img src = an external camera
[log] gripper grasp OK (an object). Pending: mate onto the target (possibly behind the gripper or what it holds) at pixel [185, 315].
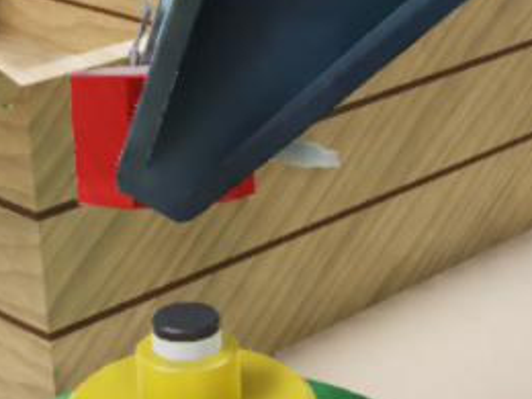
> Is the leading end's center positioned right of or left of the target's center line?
Left
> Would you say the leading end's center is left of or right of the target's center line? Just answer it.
Left
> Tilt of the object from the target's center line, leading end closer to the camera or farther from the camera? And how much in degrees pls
Closer, 14°
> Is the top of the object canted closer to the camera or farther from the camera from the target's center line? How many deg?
Farther, 14°
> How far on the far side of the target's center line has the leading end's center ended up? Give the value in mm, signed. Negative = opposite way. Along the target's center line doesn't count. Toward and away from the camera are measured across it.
6.4
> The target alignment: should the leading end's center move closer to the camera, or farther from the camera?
Closer
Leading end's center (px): [164, 198]
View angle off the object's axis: 83°
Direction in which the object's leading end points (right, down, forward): [0.03, 0.97, 0.22]
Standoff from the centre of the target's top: 12.1 mm
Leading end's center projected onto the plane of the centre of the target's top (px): [170, 293]
